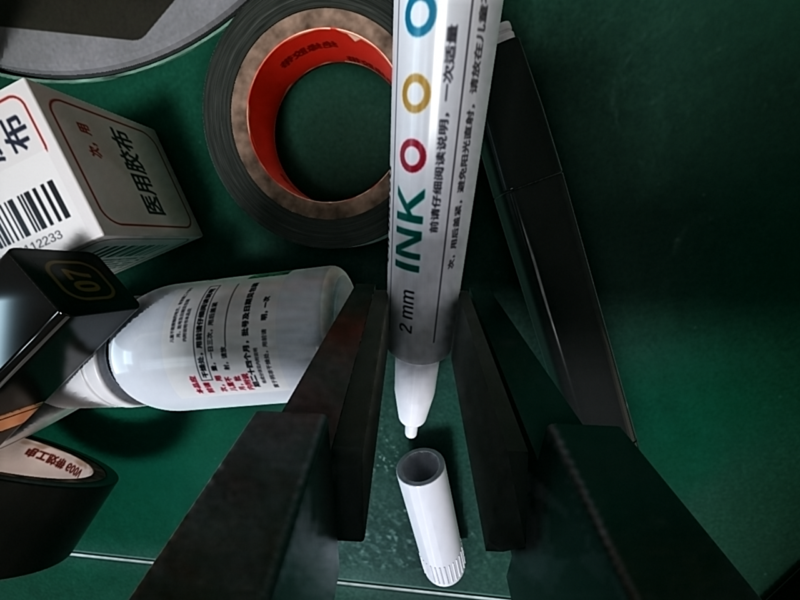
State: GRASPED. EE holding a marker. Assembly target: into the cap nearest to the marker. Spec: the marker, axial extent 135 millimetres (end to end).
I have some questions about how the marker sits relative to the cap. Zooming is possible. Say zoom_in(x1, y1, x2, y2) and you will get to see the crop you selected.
zoom_in(340, 320, 550, 530)
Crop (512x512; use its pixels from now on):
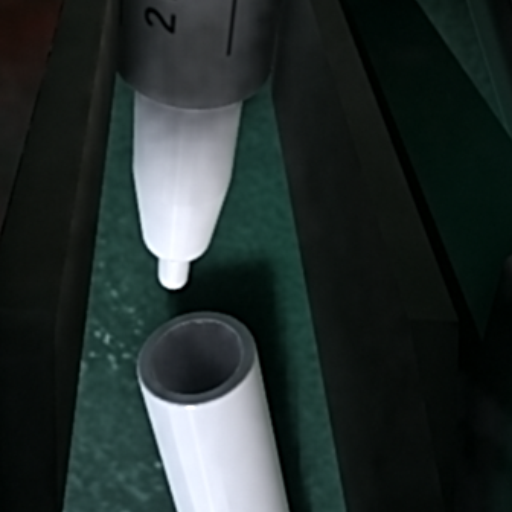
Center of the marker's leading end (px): (172, 282)
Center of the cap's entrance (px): (195, 355)
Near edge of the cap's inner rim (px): (204, 391)
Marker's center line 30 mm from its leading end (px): (190, 77)
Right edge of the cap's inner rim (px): (240, 342)
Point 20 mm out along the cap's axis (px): (162, 218)
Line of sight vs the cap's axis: 46.5°
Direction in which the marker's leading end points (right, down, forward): [-0.04, 0.85, 0.52]
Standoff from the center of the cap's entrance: 13.6 mm
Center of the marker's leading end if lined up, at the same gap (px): (173, 264)
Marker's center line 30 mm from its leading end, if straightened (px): (113, 45)
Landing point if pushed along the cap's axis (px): (195, 376)
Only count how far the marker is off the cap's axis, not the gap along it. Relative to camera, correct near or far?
Far
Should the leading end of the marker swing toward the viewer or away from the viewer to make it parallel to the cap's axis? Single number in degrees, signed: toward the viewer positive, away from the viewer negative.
+15.3
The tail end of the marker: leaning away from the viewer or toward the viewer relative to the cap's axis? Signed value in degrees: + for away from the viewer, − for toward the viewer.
-15.3
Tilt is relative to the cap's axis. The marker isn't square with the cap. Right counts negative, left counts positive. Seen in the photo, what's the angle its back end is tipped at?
-12.2°
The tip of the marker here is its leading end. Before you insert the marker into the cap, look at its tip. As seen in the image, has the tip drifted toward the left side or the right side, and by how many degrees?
The left side, 12.2 degrees
